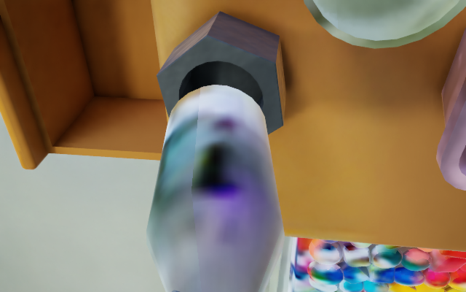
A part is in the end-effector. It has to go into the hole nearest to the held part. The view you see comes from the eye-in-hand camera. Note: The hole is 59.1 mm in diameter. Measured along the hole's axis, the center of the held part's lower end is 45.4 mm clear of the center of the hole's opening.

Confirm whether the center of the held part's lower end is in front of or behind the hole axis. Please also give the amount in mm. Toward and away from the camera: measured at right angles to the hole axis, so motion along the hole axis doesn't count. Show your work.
Leading end at (217, 123), hole at (220, 101)
Gap along the axis ≈ 45.4 mm
Pushed straight in, it lands at (228, 88)
Its miss has a component of 14.7 px toward the viewer
Scale that way ≈ 1.28 px/mm
Offset = 14.7 / 1.28 = 11.5 mm
So: 11.5 mm in front

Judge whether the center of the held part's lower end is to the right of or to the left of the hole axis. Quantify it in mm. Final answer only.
2.4 mm right

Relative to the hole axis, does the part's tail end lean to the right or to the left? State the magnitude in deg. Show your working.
Leading end at (217, 123)
50 mm back along its center line: (216, 176)
If it were straight, that would be at (200, 176)
The difference has a component of 15.6 px to the right
At about 2.03 px/mm, that's 15.6 / 2.03 = 7.7 mm
Its tail end leans asin(7.7 / 50) = 9° that way, so its leading end points to the left
So: 9° right

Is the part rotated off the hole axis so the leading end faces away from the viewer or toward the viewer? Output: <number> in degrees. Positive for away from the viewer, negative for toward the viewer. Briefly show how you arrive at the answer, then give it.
Leading end at (217, 123)
50 mm back along its center line: (216, 176)
If it were straight, that would be at (200, 176)
The difference has a component of 4.4 px toward the viewer
At about 1.55 px/mm, that's 4.4 / 1.55 = 2.8 mm
Its tail end leans asin(2.8 / 50) = 3° that way, so its leading end points away from the viewer
So: +3
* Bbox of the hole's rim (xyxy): [178, 60, 263, 137]
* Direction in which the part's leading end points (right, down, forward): [-0.02, -0.56, 0.83]
